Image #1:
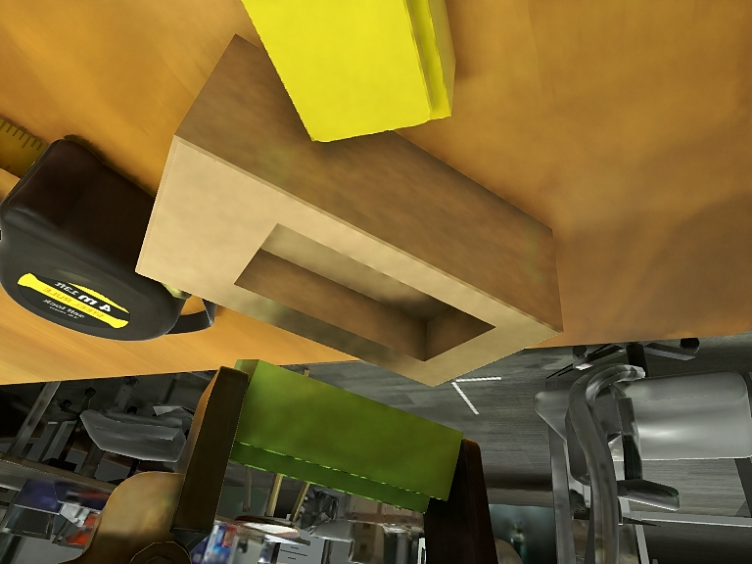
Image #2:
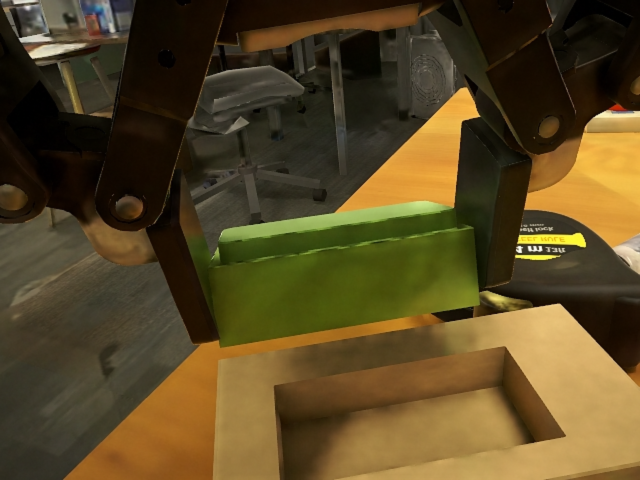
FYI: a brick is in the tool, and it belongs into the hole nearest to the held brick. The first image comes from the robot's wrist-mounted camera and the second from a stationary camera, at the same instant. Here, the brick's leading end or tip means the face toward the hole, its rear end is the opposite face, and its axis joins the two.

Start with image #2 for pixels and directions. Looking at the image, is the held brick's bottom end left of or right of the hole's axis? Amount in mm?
14 mm left
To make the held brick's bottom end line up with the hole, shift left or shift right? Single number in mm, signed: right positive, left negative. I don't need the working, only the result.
+14
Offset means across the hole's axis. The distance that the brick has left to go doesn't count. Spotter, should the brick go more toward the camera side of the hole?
Yes
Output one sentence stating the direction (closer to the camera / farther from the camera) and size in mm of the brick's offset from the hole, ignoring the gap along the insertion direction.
The brick is 21 mm farther from the camera.
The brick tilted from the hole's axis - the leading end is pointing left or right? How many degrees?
3° right
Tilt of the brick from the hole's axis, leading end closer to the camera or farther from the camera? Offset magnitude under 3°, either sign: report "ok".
Closer
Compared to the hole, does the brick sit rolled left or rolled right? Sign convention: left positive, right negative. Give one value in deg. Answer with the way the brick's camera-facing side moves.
-1
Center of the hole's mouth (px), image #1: [364, 305]
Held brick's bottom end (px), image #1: [348, 394]
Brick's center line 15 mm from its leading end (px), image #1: [331, 446]
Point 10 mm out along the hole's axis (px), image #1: [359, 338]
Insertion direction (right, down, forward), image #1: [0.13, -0.82, 0.56]
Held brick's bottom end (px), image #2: [343, 308]
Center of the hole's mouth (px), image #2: [406, 408]
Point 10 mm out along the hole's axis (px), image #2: [406, 377]
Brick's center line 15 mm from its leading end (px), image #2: [336, 253]
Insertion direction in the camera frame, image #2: [0.10, 0.88, 0.47]
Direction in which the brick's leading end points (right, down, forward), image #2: [0.13, 0.98, 0.16]
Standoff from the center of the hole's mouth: 16 mm
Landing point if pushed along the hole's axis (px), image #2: [347, 355]
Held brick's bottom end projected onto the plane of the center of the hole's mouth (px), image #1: [356, 346]
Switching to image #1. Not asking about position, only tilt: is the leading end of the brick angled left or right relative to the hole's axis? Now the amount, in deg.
8° right
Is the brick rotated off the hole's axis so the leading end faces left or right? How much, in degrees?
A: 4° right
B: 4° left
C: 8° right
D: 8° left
C
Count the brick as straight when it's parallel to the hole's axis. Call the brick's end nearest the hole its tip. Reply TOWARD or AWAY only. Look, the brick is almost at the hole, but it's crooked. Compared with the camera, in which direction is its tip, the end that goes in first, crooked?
TOWARD
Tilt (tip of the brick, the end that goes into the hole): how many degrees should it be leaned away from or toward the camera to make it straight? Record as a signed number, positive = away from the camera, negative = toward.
17°
